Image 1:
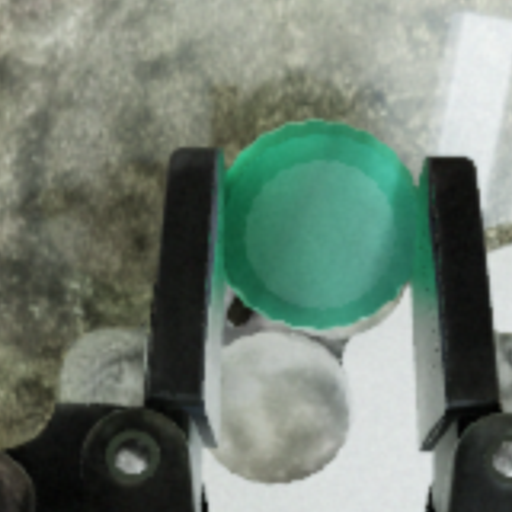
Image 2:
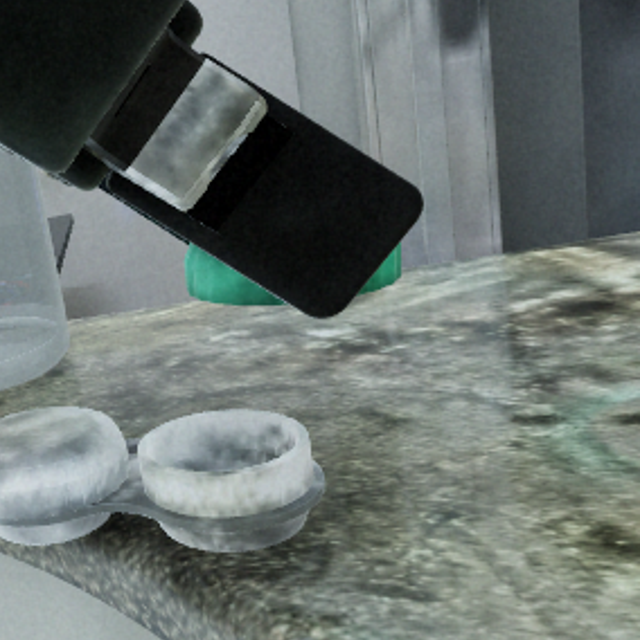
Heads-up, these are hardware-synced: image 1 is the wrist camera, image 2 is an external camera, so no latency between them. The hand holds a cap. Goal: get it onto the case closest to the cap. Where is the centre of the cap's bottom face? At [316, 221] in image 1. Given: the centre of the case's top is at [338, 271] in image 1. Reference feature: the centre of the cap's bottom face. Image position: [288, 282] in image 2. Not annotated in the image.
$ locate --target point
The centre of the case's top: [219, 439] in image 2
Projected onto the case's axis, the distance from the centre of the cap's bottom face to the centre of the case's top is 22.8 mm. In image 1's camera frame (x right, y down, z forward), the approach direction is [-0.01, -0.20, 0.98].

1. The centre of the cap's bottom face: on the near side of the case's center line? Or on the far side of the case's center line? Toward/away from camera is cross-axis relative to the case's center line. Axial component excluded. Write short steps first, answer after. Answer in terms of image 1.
Image 1: leading end at [316, 221], case at [338, 271]
Image 2: leading end at [288, 282], case at [219, 439]
Let g be the gap along the axis, d the offset away from image 1's camera, and s the offset to the right in image 1
s ≈ -1.3 mm
In image 1 it looks -8.2 mm out along the axis: 0.32 g + 0.95 d + 0.01 s = -8.2
In image 2 it looks 24.2 mm out along the axis: 0.92 g - 0.17 d - 0.35 s = 24.2
Solving: g = 22.8 mm, d = -16.3 mm
=> near side
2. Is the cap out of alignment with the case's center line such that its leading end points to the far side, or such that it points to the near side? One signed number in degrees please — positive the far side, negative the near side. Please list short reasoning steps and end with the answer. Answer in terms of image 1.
Leading end at [316, 221]
10 mm back along its center line: [320, 235]
If it were straight, that would be at [321, 239]
The difference has a component of 4.0 px to the near side
At about 6.72 px/mm, that's 4.0 / 6.72 = 0.6 mm
Its tail end leans asin(0.6 / 10) = 3° that way, so its leading end points to the far side
=> 3
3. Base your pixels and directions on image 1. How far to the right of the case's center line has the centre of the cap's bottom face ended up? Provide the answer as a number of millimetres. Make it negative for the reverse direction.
-1.3
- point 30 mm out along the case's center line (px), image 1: [354, 332]
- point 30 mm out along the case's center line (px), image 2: [193, 265]
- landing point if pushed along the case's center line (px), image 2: [305, 411]
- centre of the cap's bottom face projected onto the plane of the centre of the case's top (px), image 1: [308, 189]
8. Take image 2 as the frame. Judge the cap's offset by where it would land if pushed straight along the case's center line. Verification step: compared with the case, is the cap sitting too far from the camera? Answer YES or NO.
YES
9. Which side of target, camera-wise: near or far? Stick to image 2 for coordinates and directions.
Far.
